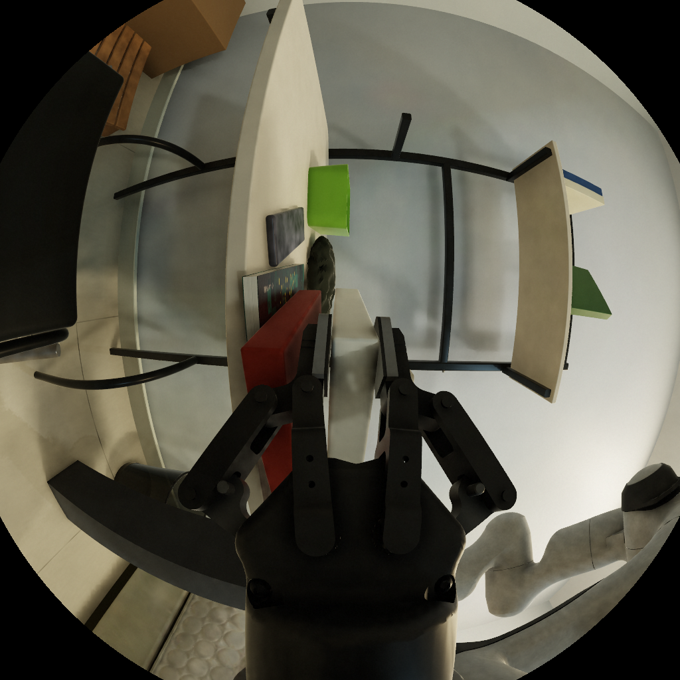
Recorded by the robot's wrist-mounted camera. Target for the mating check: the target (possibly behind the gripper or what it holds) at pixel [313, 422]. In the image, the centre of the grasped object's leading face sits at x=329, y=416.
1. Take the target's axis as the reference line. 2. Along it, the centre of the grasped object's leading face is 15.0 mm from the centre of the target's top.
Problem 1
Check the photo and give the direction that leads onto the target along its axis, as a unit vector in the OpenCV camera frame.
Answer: [-1.00, -0.04, 0.05]
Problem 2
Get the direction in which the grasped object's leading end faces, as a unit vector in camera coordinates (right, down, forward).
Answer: [-1.00, -0.05, -0.02]
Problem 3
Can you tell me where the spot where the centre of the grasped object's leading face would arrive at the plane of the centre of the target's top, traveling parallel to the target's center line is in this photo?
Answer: x=312, y=415
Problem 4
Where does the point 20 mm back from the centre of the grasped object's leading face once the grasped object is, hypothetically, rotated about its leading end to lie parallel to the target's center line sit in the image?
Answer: x=352, y=417
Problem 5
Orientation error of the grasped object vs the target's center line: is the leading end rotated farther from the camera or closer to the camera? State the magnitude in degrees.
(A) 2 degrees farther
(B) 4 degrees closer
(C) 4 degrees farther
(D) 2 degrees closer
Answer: B
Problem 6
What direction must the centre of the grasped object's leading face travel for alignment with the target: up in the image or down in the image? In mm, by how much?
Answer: Down, 5.8 mm
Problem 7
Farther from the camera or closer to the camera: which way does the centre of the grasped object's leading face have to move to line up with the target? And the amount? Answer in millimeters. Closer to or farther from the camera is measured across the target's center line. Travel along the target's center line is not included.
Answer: Unclear from this view: somewhere between 13.0 mm closer and 14.0 mm farther. A closer look or another angle would help.
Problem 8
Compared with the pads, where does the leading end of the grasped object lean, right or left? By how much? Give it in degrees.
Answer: Left, 90 degrees
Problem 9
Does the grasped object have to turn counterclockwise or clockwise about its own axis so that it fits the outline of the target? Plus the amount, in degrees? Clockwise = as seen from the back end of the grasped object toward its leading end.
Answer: Counterclockwise, 2 degrees
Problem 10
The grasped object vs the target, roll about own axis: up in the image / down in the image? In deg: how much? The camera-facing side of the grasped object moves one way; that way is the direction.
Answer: Up, 2 degrees
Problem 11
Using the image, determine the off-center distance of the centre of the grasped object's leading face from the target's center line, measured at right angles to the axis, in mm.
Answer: 9.1 mm
